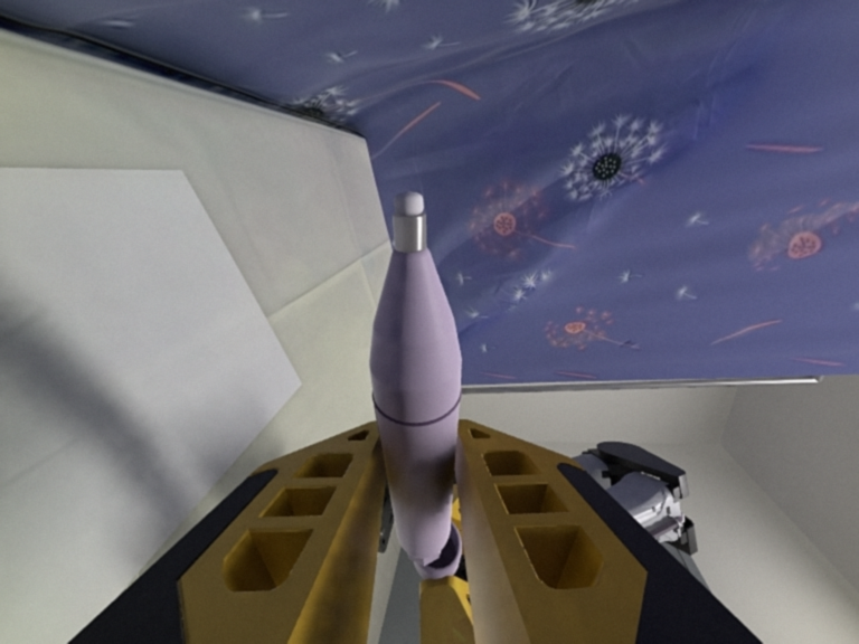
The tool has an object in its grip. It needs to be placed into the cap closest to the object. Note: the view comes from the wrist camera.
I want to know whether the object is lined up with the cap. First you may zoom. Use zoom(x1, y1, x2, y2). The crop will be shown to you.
zoom(350, 470, 520, 640)
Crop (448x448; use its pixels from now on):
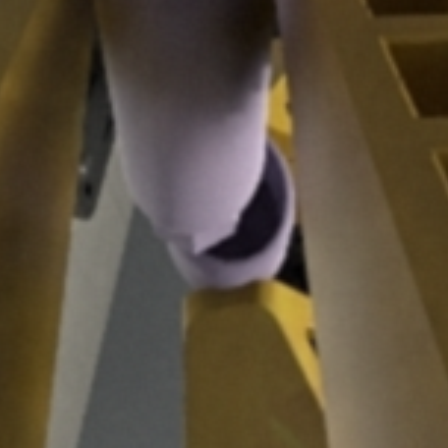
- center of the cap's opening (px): [230, 189]
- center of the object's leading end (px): [194, 186]
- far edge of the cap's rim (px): [236, 126]
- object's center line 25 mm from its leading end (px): [191, 112]
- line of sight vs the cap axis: 19.8 degrees
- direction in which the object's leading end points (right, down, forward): [0.01, 0.85, 0.53]
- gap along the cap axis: 3.4 mm
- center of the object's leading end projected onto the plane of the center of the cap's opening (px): [194, 195]
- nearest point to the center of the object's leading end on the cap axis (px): [231, 180]
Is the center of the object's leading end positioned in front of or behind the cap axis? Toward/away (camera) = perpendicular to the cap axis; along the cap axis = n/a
in front
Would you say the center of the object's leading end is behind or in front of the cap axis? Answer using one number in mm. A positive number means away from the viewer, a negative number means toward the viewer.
-1.7
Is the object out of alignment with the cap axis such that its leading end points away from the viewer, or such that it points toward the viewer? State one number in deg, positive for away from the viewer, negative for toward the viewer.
0.8
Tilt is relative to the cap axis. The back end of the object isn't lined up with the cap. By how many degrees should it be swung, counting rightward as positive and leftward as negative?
+2.9°
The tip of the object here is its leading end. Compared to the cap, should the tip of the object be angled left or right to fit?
Left.
